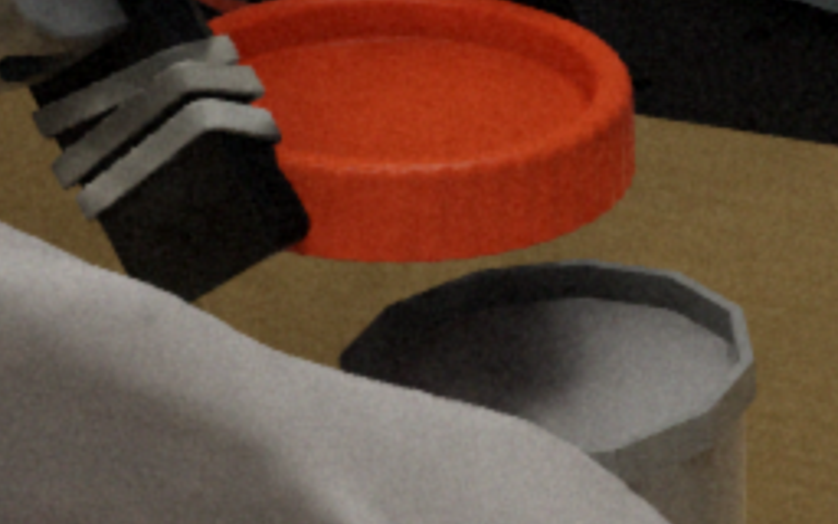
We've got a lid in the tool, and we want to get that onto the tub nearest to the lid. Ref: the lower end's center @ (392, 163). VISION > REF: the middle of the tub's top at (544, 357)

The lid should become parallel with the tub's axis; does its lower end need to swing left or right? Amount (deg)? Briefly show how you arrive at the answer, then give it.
Lower end at (392, 163)
10 mm back along its center line: (393, 76)
If it were straight, that would be at (382, 78)
The difference has a component of 10.7 px right
At about 9.49 px/mm, that's 10.7 / 9.49 = 1.1 mm
Its tail end leans asin(1.1 / 10) = 6° that way, so its lower end points left
Final answer: Right, 6 degrees

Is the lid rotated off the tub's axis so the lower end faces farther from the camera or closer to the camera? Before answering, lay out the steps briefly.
Lower end at (392, 163)
10 mm back along its center line: (393, 76)
If it were straight, that would be at (382, 78)
The difference has a component of 1.6 px farther from the camera
At about 4.03 px/mm, that's 1.6 / 4.03 = 0.4 mm
Its tail end leans asin(0.4 / 10) = 2° that way, so its lower end points closer to the camera
Final answer: Closer

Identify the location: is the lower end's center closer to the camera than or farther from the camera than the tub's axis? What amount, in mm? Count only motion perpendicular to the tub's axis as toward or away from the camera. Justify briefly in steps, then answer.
Lower end at (392, 163), tub at (544, 357)
Gap along the axis ≈ 23.4 mm
Pushed straight on, it lands at (414, 356)
Its miss has a component of 15.1 px farther from the camera
Scale that way ≈ 4.36 px/mm
Offset = 15.1 / 4.36 = 3.5 mm
Final answer: Farther, 3.5 mm

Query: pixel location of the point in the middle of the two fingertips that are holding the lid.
(416, 216)

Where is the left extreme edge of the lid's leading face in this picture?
(148, 164)

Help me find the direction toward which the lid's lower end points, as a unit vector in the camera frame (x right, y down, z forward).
[-0.02, 0.90, 0.43]

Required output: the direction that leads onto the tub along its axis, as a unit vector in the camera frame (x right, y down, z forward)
[0.09, 0.88, 0.47]
